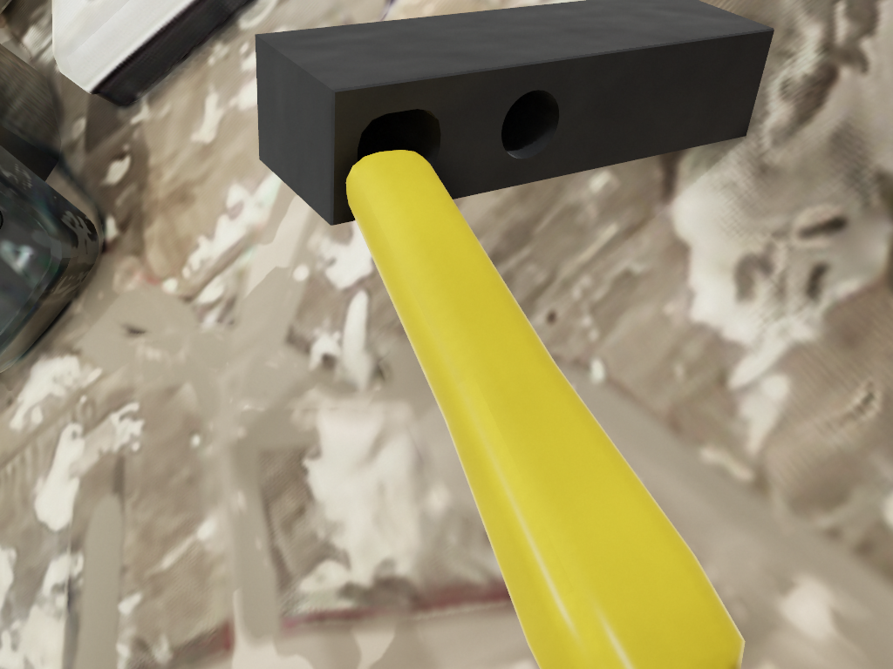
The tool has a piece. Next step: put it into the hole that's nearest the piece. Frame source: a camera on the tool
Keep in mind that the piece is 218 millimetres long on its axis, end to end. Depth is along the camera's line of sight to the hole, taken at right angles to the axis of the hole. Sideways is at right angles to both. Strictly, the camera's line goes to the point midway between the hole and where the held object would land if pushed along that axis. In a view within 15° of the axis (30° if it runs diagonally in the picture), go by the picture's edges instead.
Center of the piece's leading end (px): (385, 175)
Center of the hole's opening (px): (399, 148)
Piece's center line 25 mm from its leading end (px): (439, 279)
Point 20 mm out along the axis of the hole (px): (463, 195)
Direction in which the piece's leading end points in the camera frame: [-0.37, -0.74, 0.57]
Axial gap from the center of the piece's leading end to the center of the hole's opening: 3 mm
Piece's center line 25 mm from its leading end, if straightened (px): (467, 240)
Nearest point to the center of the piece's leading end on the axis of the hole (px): (409, 155)
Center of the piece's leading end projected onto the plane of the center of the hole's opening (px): (375, 168)
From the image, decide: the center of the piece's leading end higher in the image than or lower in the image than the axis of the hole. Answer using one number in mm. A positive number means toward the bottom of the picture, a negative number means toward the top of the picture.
5
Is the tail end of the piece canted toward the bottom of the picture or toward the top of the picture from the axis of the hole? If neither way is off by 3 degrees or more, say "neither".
Down
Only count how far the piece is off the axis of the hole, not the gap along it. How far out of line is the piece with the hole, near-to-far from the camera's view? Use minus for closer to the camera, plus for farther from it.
-2 mm
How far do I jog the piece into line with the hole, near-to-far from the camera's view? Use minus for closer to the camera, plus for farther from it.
+2 mm
